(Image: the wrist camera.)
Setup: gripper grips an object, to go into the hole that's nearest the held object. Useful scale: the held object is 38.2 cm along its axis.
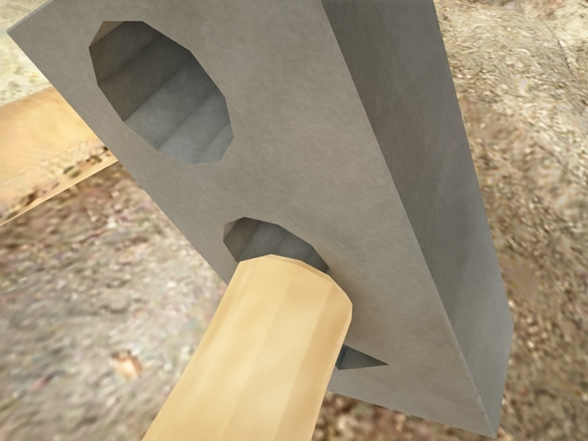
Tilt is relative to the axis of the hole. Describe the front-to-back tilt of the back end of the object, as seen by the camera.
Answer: Leaning away from the camera
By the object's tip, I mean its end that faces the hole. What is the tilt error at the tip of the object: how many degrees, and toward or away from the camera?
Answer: 2° toward the camera
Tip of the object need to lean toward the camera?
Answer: No
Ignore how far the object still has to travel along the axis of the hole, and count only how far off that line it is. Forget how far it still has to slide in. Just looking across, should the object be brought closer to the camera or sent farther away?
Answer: farther away
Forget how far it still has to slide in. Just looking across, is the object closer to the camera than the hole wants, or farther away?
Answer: closer
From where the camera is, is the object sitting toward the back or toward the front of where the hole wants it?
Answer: front
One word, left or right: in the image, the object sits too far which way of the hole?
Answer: right
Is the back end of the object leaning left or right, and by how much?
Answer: Right, 4°
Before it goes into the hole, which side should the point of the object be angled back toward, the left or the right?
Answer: It should be angled back toward the right.
